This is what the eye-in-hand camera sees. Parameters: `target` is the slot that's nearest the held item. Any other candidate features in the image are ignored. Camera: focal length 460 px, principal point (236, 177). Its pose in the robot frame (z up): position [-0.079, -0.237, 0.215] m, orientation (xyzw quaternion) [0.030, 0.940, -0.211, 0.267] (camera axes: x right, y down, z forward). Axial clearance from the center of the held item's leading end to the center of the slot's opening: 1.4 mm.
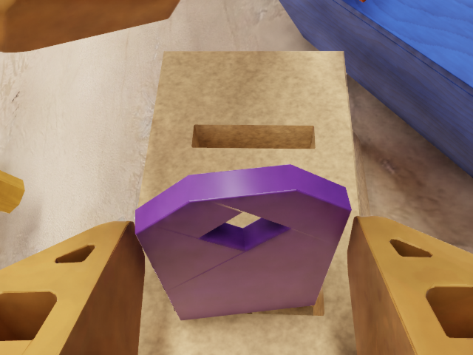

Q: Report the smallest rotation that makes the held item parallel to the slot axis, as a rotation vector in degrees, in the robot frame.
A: [-1, 0, 0]
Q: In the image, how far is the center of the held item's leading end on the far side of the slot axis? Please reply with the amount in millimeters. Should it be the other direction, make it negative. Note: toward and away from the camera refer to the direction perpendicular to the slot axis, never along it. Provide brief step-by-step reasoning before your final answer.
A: Leading end at (246, 303), slot at (248, 296)
Gap along the axis ≈ 1.4 mm
Pushed straight in, it lands at (246, 305)
Its miss has a component of 9.1 px closer to the camera
Scale that way ≈ 3.68 px/mm
Offset = 9.1 / 3.68 = 2.5 mm
Answer: -2.5
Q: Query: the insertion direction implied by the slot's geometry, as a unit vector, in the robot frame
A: [0.47, 0.10, -0.88]
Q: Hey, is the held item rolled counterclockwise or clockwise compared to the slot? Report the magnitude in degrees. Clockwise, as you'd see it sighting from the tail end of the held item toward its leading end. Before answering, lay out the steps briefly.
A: Across its leading end, its midline runs from (179, 311) to (313, 296)
Matched to the slot, that would run from (180, 301) to (314, 306)
So it's rolled about 8° counterclockwise
Answer: counterclockwise, 8°
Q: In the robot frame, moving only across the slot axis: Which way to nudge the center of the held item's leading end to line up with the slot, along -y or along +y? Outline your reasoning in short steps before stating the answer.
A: Move right ≈ 0.7 mm, along [-0.87, -0.12, -0.48]
Move farther from the camera ≈ 2.5 mm, along [0.16, -0.99, -0.03]
y: 0.7 × -0.12 + 2.5 × -0.99 = -2.6 mm
Answer: -y
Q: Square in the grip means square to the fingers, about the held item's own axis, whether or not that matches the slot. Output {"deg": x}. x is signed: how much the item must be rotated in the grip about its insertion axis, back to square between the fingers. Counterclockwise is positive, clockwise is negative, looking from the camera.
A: {"deg": -7}
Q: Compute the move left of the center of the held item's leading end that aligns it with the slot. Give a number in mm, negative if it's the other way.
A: -0.7
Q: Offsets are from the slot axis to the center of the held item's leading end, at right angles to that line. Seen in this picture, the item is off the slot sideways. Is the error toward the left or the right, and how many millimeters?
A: Toward the left, 0.7 mm
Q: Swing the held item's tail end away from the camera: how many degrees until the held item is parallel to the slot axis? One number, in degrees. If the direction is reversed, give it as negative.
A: -1
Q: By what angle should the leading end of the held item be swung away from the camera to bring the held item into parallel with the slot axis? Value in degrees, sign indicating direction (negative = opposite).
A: 1
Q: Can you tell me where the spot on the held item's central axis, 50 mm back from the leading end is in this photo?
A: (243, 220)
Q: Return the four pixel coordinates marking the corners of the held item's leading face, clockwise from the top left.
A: (179, 302), (311, 287), (315, 305), (180, 321)
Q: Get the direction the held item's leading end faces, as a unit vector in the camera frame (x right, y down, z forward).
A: [0.03, 0.52, 0.85]
